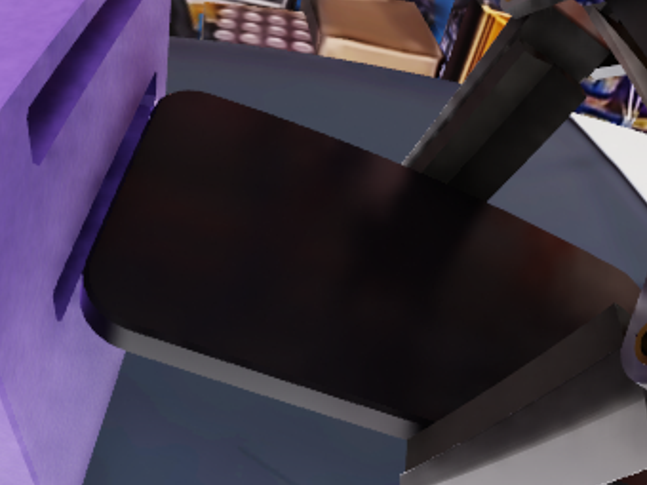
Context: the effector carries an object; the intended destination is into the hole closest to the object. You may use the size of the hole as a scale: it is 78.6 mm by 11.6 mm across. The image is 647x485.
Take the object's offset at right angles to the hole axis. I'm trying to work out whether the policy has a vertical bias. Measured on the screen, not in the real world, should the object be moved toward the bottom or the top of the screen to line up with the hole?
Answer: Top
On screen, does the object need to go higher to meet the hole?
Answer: Yes
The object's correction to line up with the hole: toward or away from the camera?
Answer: Away
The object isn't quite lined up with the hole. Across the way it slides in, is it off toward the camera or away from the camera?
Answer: toward
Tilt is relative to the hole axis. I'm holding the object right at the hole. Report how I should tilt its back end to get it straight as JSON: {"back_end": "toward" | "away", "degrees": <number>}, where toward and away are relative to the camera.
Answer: {"back_end": "toward", "degrees": 6.0}
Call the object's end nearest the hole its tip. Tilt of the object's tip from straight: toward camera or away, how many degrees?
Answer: Toward, 6.0°
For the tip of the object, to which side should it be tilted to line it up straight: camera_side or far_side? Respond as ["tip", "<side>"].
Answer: ["tip", "far_side"]
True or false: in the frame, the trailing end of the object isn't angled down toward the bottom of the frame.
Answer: False
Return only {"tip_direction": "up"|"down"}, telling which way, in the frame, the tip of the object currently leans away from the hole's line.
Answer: {"tip_direction": "up"}
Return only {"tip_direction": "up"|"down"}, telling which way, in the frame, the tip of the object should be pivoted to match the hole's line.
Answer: {"tip_direction": "down"}
